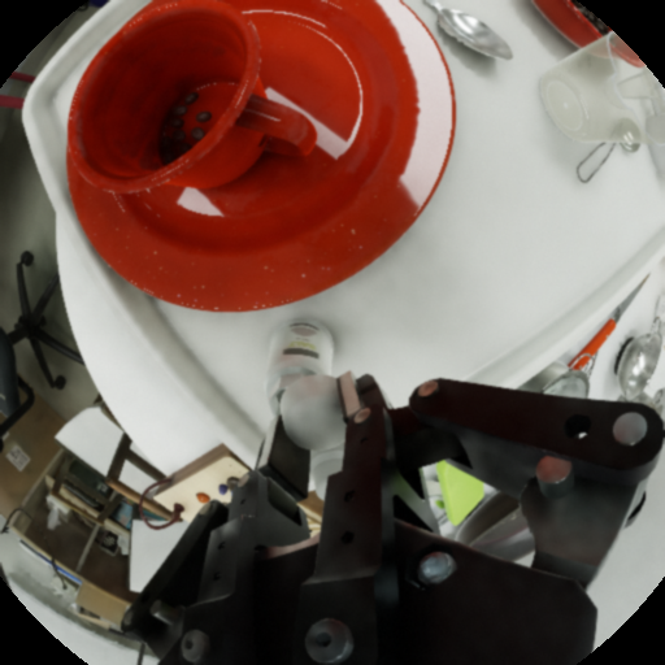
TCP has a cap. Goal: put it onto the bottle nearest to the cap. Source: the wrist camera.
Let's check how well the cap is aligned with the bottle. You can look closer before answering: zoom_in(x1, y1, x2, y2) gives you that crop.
zoom_in(250, 290, 410, 450)
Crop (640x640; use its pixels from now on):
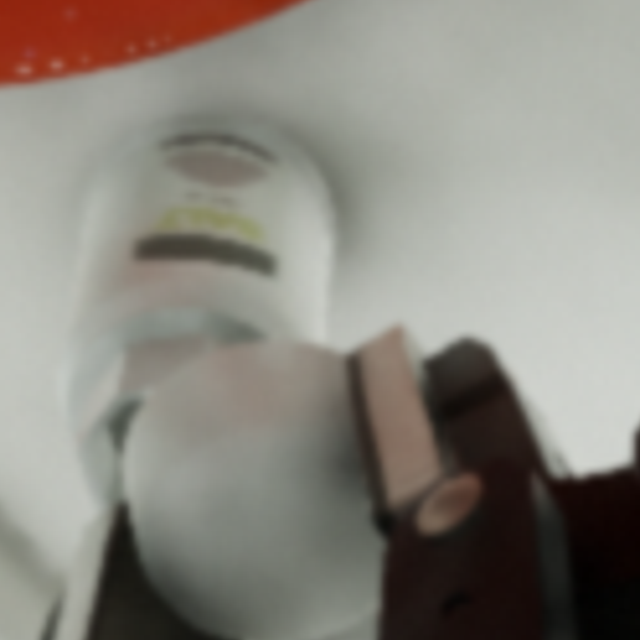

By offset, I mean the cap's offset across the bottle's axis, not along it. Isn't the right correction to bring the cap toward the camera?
No

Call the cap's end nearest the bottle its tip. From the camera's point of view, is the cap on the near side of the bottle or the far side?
The near side.

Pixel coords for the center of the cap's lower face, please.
(268, 465)

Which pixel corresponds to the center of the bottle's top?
(181, 469)

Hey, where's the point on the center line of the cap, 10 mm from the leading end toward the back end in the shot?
(278, 522)

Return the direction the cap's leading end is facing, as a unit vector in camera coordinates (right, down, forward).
[-0.15, -0.38, 0.91]

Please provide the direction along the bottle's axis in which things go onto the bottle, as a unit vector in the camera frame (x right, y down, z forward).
[-0.05, -0.39, 0.92]

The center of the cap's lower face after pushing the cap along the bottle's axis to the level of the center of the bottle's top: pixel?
(268, 409)

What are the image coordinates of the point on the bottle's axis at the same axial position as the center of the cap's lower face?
(175, 526)

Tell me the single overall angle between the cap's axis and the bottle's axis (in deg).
6 degrees
